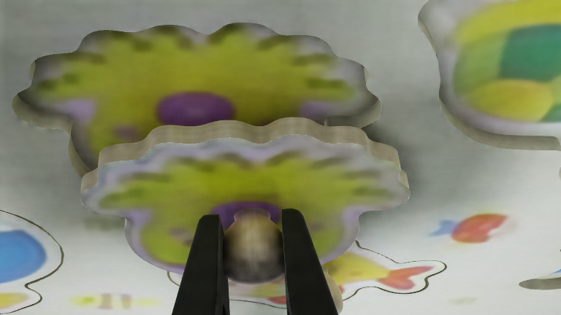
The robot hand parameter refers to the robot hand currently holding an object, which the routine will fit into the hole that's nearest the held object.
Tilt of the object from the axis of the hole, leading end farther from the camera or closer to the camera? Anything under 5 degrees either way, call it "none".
none

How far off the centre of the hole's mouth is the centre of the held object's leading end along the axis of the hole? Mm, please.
5.4 mm

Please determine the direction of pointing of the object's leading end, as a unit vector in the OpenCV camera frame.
[-0.06, -0.83, 0.55]

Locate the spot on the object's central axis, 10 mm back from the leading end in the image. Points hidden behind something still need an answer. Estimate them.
[248, 247]

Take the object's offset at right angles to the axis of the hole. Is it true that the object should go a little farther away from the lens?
No

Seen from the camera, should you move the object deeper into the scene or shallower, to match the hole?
Shallower

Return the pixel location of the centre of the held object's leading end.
[246, 200]

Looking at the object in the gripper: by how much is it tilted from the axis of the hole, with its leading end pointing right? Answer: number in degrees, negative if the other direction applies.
-1

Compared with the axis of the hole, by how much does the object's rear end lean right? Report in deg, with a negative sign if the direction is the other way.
1

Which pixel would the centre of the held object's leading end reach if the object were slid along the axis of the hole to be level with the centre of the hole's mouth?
[246, 176]

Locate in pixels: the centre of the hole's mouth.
[201, 130]

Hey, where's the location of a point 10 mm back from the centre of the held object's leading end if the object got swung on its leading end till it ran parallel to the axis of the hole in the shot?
[247, 247]

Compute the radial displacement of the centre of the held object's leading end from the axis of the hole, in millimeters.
17.4
